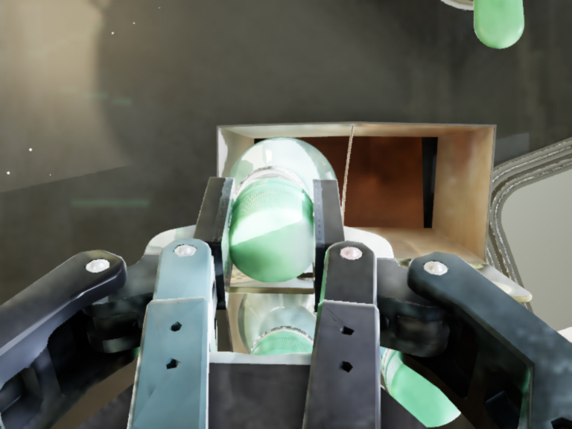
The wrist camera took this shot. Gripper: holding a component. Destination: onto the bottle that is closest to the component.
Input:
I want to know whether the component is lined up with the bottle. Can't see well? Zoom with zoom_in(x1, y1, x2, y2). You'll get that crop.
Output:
zoom_in(220, 140, 380, 300)
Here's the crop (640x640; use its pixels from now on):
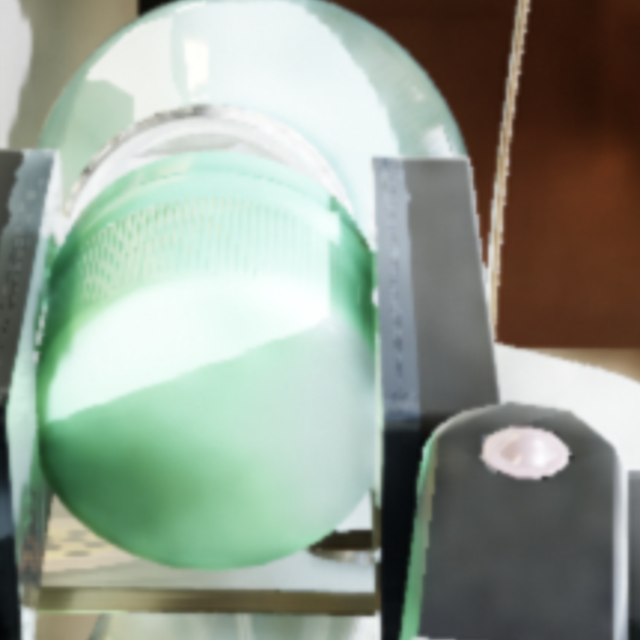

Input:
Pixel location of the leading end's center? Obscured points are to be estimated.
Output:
[216, 294]

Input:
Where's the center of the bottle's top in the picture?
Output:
[188, 276]

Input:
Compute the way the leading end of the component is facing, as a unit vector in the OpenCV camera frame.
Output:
[0.02, -0.52, 0.86]

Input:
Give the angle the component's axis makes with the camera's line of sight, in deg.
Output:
31.2 degrees

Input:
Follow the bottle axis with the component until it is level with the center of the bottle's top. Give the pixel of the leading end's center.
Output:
[223, 285]

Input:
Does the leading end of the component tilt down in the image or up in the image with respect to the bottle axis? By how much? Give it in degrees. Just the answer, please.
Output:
Up, 24.9 degrees

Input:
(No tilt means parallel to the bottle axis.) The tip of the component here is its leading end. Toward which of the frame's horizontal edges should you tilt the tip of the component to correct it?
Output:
Toward the bottom edge

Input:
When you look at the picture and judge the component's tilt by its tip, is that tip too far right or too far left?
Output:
The tip is too far left.

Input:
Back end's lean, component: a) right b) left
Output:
a

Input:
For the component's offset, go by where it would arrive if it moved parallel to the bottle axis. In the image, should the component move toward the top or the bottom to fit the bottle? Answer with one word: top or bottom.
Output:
top

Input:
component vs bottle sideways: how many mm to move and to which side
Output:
2.8 mm, left

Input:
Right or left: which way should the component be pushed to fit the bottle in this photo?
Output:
It should be pushed to the left.
